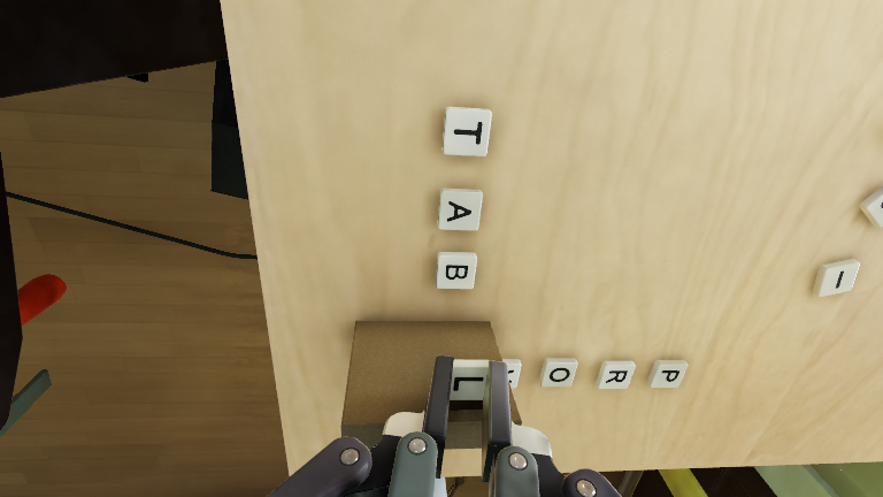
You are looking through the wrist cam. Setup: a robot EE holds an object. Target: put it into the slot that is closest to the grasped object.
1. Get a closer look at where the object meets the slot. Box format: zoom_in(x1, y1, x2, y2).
zoom_in(410, 330, 530, 450)
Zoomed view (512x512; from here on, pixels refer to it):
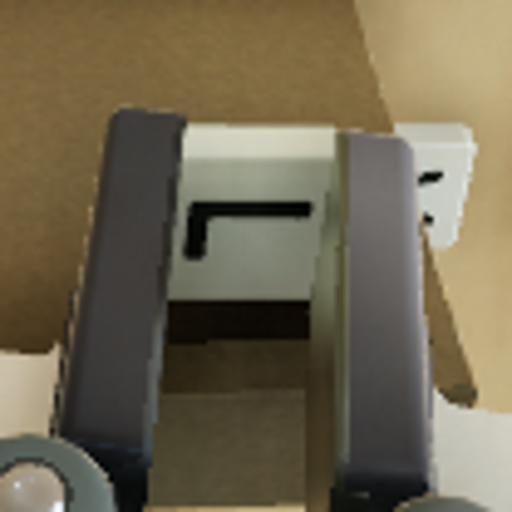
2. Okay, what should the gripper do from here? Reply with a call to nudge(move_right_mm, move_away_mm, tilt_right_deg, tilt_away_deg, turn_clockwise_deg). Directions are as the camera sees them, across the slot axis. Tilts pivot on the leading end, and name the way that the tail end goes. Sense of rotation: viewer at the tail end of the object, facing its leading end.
nudge(-1.8, -0.1, 0, 2, -2)
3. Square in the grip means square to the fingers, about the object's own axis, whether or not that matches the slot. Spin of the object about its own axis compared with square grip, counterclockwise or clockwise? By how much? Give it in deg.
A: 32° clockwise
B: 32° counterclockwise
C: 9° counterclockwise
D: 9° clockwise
C
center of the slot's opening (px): [213, 303]
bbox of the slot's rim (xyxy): [85, 264, 344, 344]
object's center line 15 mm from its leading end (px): [251, 169]
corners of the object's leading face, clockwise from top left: [135, 269], [328, 269], [334, 302], [138, 302]
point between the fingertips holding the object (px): [249, 200]
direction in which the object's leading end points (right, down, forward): [-0.07, 0.87, 0.48]
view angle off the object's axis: 42°
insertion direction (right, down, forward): [-0.08, 0.88, 0.46]
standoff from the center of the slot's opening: 2.7 mm
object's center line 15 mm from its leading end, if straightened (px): [251, 166]
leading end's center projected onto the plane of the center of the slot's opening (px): [231, 306]
